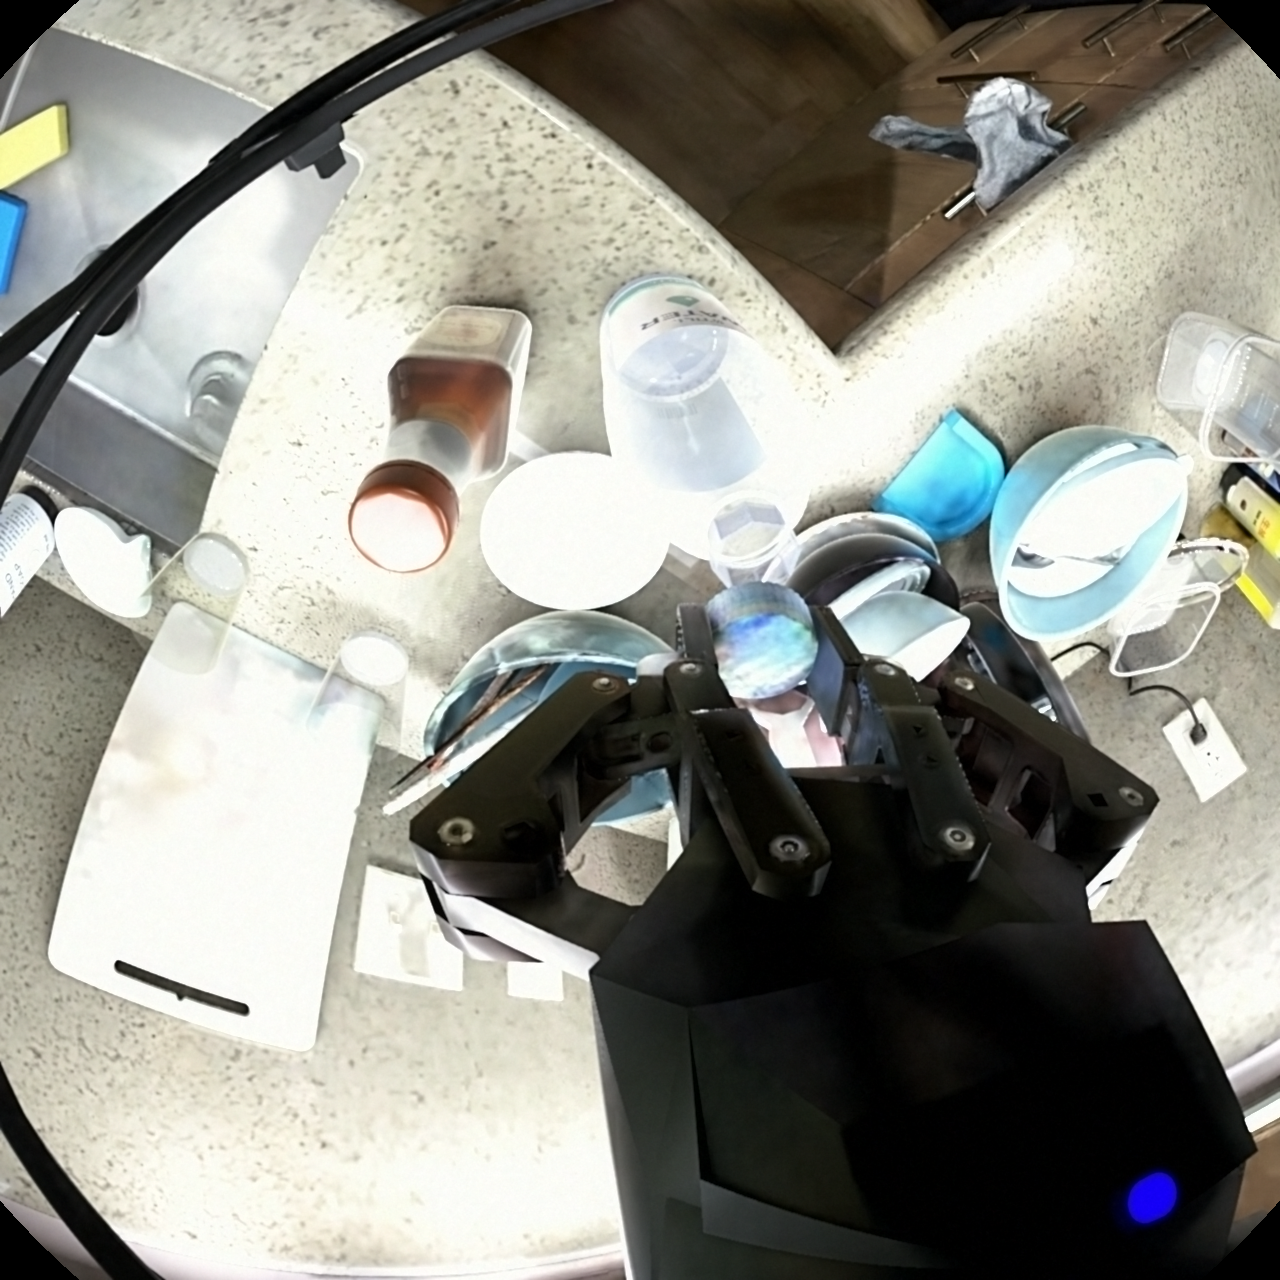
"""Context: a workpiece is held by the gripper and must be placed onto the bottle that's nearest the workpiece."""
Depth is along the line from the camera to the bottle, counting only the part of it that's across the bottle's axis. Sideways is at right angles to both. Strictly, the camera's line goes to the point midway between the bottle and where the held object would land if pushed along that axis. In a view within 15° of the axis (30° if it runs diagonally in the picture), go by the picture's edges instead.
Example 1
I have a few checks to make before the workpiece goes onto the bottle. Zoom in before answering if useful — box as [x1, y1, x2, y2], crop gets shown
[620, 480, 850, 710]
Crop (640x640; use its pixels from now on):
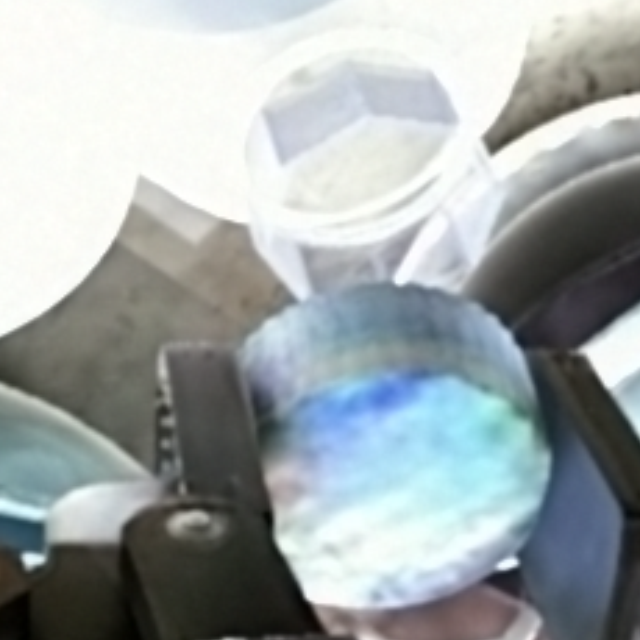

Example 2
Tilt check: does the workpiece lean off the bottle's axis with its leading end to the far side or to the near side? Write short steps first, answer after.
If it were straight, the workpiece would be seen about 47° from end-on
It's seen about 41° from end-on
Its back end leans 47 - 41 = 6° to the near side, so its leading end points to the far side
So: far side

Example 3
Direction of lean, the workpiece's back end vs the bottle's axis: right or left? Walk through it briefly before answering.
Leading end at (373, 406)
10 mm back along its center line: (386, 471)
If it were straight, that would be at (394, 476)
The difference has a component of 6.6 px left
At about 9.97 px/mm, that's 6.6 / 9.97 = 0.7 mm
Its back end leans asin(0.7 / 10) = 4° that way, so its leading end points right
So: left

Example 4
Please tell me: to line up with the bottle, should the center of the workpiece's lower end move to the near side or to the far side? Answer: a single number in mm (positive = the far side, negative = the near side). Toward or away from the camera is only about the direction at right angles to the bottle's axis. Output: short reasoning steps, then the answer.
Leading end at (373, 406), bottle at (381, 218)
Gap along the axis ≈ 16.7 mm
Pushed straight on, it lands at (339, 302)
Its miss has a component of 65.4 px to the far side
Scale that way ≈ 6.83 px/mm
Offset = 65.4 / 6.83 = 9.6 mm
So: -9.6

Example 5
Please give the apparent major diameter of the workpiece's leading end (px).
314 px

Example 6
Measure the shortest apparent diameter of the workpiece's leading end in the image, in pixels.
237 px

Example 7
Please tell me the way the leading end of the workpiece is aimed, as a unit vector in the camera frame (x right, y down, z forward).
[0.01, -0.66, 0.75]
